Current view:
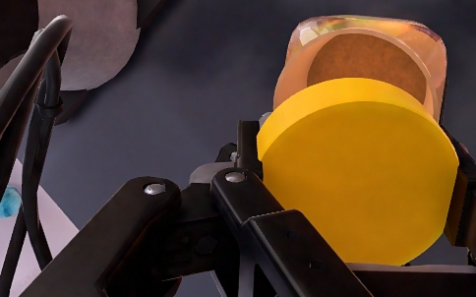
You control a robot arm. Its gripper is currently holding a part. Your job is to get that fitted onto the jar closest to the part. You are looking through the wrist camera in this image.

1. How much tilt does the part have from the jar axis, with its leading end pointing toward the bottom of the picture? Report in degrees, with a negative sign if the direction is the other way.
-14
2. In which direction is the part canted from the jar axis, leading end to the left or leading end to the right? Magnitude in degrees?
left, 17°
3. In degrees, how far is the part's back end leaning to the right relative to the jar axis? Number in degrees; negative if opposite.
17
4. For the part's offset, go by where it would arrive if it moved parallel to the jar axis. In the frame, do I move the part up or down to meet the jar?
up
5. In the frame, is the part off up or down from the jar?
down
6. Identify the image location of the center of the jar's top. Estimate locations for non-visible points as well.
(351, 110)
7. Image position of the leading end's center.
(345, 167)
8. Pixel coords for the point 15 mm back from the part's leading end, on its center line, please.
(355, 195)
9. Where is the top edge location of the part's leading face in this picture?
(353, 77)
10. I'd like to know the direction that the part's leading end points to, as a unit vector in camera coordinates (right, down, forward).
[-0.01, -0.39, 0.92]
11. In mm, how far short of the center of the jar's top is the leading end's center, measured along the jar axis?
Can't tell exactly from nearly end-on: probably 12 to 30 mm. A look from the side would settle it.
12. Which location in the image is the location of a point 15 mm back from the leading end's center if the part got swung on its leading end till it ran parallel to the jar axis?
(339, 183)
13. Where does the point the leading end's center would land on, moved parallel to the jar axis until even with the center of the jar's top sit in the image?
(351, 154)
